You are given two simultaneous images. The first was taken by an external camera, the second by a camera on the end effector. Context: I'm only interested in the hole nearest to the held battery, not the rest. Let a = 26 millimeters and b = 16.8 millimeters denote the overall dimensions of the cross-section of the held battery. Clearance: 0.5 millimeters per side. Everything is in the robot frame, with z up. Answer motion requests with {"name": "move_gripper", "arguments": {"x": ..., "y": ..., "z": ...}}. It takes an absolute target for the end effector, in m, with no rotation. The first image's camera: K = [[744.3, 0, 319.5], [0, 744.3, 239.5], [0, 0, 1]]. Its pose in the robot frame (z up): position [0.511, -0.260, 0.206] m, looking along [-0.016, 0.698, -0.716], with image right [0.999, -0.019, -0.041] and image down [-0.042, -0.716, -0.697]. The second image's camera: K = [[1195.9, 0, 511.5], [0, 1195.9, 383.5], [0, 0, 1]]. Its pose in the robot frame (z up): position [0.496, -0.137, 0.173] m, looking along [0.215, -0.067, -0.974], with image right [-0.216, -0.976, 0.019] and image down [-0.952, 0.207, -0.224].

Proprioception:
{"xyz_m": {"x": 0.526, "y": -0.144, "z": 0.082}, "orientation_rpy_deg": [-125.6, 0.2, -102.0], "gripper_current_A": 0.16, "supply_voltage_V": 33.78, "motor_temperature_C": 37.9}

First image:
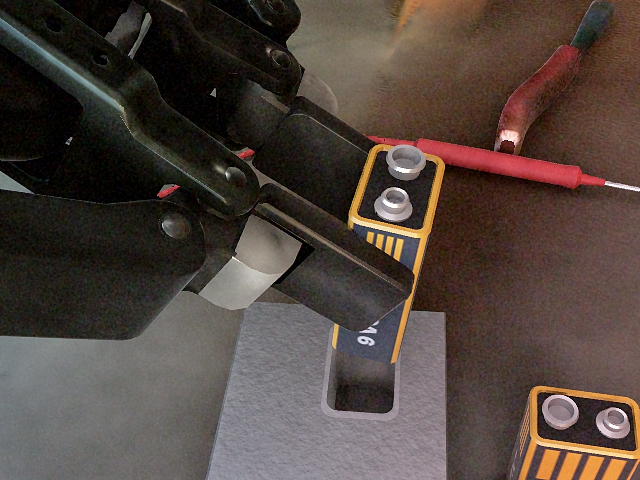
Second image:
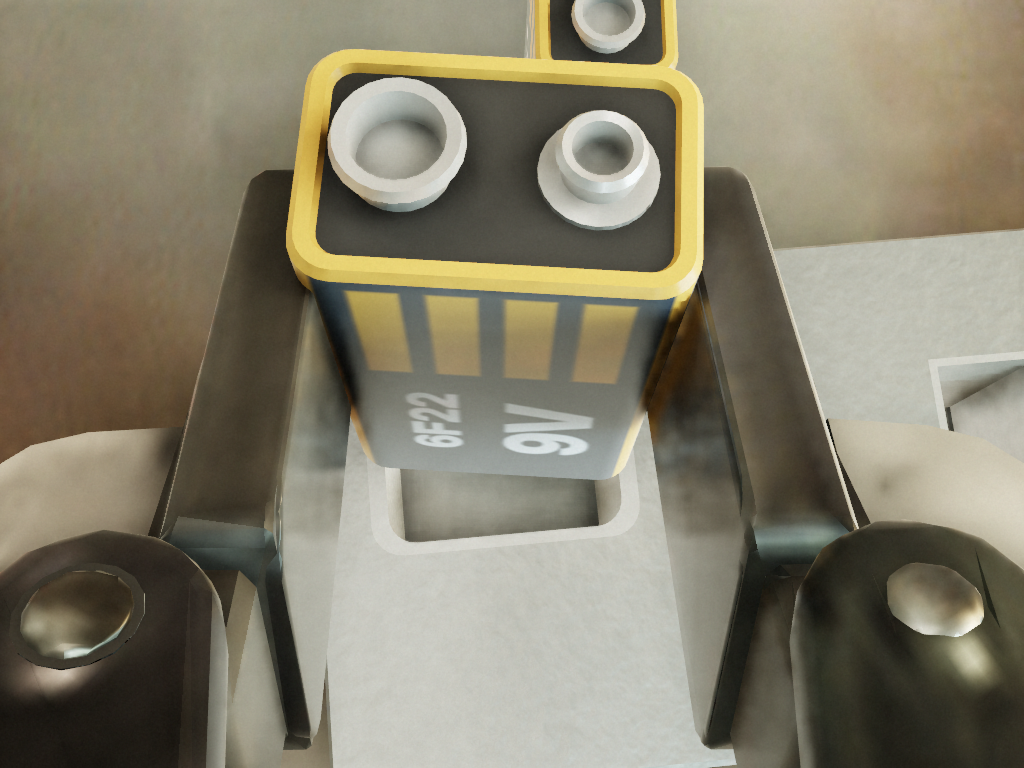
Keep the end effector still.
{"name": "move_gripper", "arguments": {"x": 0.526, "y": -0.144, "z": 0.082}}
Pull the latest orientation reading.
[-125.6, 0.2, -102.0]
